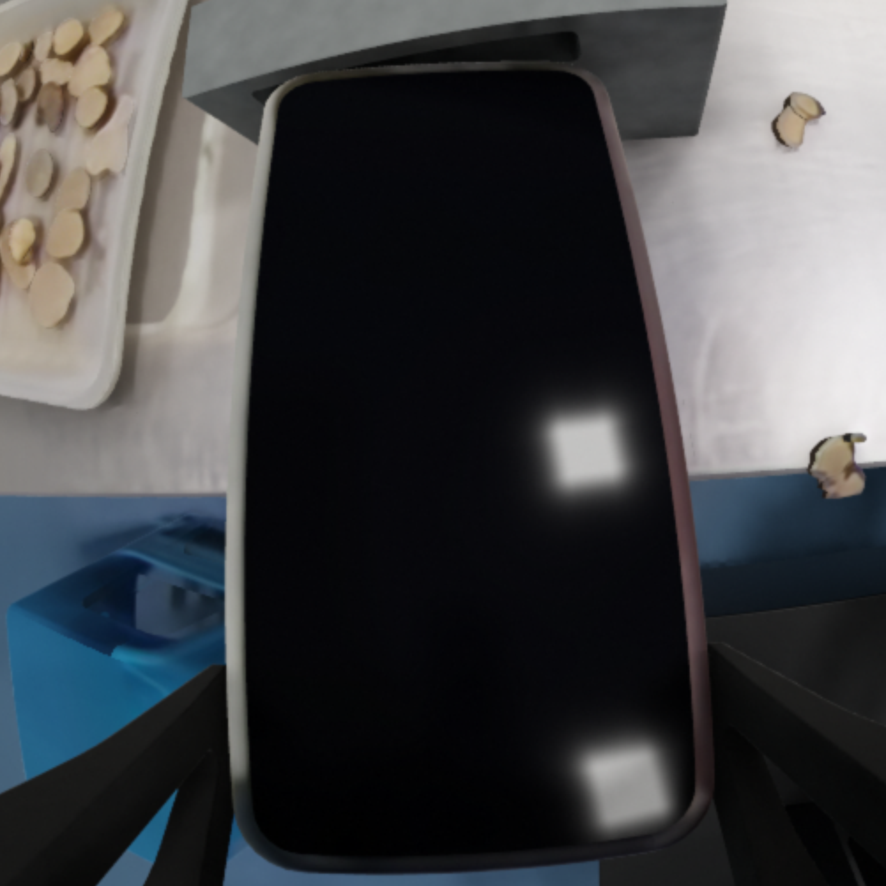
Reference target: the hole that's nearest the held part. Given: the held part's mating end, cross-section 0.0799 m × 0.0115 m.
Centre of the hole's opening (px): [410, 70]
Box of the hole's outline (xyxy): [247, 30, 582, 113]
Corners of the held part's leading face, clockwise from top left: [291, 71], [577, 58], [571, 90], [299, 102]
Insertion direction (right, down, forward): [-0.05, -1.00, 0.00]
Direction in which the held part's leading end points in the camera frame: [-0.05, -0.95, 0.32]
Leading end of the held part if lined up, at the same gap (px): [410, 80]
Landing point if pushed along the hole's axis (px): [434, 65]
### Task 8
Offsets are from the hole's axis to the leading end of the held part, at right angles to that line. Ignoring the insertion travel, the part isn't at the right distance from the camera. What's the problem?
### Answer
It's too close to the camera.
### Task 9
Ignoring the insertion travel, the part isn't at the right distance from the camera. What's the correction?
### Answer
Move it farther from the camera.
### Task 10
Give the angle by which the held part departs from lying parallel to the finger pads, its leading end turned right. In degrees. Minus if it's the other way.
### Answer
-1
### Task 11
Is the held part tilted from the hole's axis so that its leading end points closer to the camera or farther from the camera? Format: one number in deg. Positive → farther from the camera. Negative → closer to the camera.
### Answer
19
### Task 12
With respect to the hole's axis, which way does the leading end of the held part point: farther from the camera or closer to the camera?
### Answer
Farther
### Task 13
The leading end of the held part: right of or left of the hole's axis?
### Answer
Right
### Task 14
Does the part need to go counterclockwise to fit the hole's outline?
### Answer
Yes
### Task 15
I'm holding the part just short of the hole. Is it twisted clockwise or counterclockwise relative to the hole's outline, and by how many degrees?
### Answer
Clockwise, 15 degrees.
